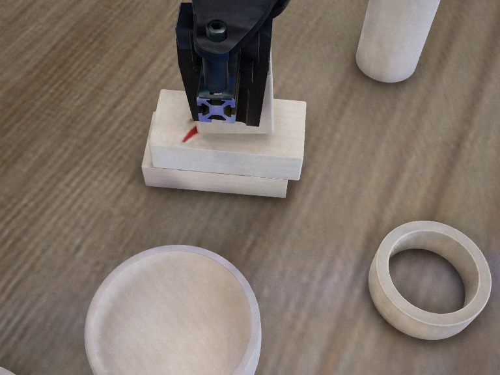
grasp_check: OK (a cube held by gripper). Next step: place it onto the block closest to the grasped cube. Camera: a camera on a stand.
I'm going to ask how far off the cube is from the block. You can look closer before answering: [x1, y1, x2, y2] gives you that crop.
[90, 0, 370, 280]
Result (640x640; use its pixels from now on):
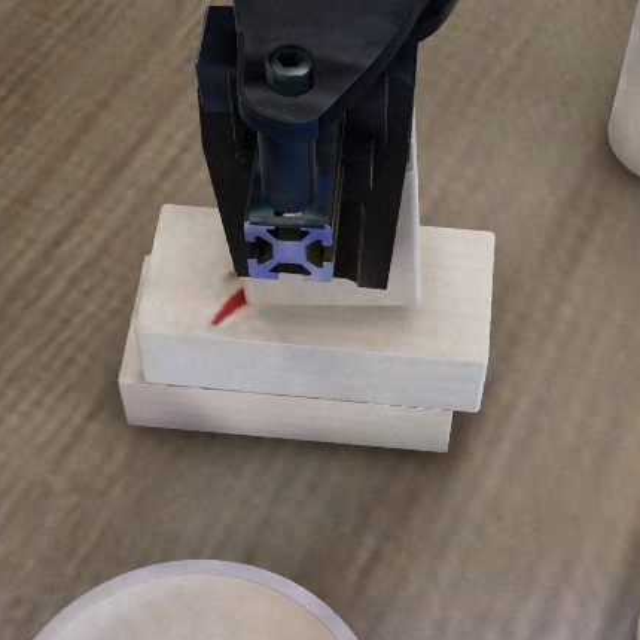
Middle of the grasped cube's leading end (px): (334, 242)
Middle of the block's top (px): (319, 278)
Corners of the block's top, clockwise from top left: (161, 200), (496, 230), (489, 363), (130, 330)
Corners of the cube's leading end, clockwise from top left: (255, 181), (423, 179), (420, 307), (240, 308)
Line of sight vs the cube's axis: 41.4°
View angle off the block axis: 39.2°
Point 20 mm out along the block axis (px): (318, 199)
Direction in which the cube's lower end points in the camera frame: [0.06, 0.55, 0.84]
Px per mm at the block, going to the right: 5.8
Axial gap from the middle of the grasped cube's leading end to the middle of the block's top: 3.5 mm
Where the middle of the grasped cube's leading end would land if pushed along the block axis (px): (334, 255)
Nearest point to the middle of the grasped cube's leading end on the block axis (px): (318, 265)
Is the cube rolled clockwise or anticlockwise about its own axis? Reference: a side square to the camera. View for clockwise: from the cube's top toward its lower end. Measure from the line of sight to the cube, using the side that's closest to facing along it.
Clockwise
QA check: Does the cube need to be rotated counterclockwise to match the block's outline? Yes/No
No
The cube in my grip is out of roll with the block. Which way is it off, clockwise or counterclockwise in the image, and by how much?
Counterclockwise, by 2.9°.
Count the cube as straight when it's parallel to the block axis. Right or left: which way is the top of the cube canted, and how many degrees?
Left, 4.9 degrees
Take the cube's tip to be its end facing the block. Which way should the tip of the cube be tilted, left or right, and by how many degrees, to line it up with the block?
Left, 4.9 degrees
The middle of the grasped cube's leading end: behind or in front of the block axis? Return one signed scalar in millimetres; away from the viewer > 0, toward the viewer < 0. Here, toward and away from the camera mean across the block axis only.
+5.2
